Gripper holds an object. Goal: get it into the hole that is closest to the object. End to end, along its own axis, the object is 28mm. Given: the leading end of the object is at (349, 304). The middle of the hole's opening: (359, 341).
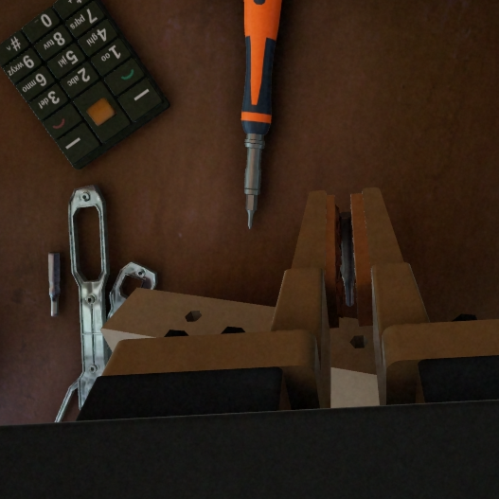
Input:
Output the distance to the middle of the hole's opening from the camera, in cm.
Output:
14.2 cm

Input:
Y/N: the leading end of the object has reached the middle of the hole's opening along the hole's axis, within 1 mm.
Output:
No

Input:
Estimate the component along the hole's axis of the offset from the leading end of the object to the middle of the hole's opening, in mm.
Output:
15.1 mm

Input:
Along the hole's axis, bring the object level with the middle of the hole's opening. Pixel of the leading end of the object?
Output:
(352, 340)

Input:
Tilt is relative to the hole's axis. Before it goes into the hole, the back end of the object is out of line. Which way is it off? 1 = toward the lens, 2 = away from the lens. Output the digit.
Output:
2

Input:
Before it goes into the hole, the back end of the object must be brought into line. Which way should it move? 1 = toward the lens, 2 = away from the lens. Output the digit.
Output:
1

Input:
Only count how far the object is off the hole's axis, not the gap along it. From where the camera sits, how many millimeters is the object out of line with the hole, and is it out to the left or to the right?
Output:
2.0 mm, to the left

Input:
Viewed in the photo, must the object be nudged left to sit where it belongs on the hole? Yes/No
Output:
No
